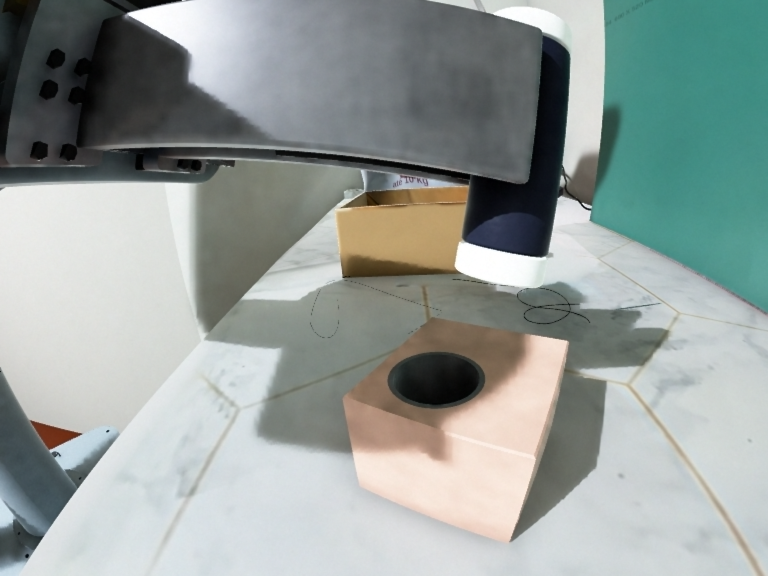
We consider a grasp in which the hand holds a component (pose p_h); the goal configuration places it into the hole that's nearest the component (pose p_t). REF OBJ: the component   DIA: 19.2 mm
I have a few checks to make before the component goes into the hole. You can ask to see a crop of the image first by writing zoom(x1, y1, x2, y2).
zoom(300, 90, 670, 460)
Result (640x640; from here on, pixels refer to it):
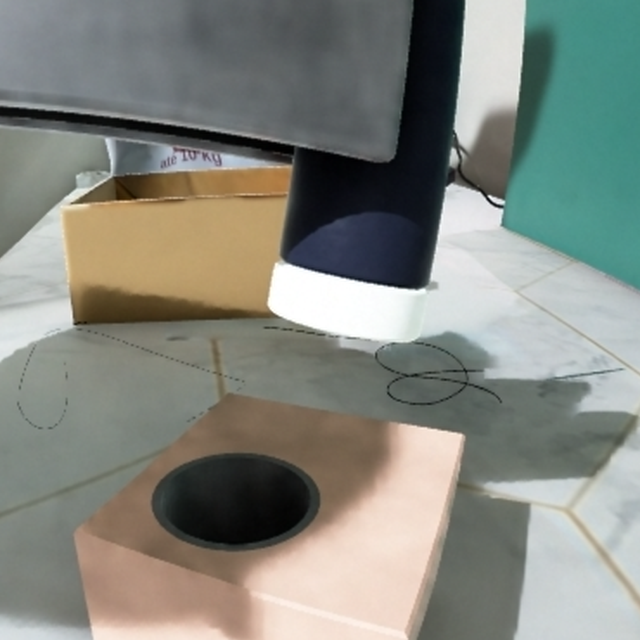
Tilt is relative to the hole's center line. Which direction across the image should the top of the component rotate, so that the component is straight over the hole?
Left
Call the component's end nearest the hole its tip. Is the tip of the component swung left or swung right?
It's swung left.
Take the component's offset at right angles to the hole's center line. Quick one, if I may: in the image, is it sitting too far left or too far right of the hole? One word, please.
right
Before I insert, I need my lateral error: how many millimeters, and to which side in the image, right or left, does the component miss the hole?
13.7 mm, right
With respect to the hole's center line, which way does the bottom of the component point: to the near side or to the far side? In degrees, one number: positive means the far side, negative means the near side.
-9.5
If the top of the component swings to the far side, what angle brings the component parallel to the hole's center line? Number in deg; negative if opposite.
-9.5
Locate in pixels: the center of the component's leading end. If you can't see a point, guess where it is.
[343, 322]
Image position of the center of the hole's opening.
[235, 496]
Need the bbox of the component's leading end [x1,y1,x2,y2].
[268, 304, 418, 343]
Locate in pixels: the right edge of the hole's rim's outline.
[310, 498]
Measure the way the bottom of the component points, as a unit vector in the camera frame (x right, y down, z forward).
[-0.14, 0.96, 0.24]
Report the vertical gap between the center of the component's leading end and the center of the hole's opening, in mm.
24.7 mm
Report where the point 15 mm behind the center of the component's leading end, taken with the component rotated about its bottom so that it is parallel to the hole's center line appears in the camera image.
[345, 200]
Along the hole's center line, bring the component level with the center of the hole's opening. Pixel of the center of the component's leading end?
[333, 489]
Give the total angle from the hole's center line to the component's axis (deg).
14.1 degrees
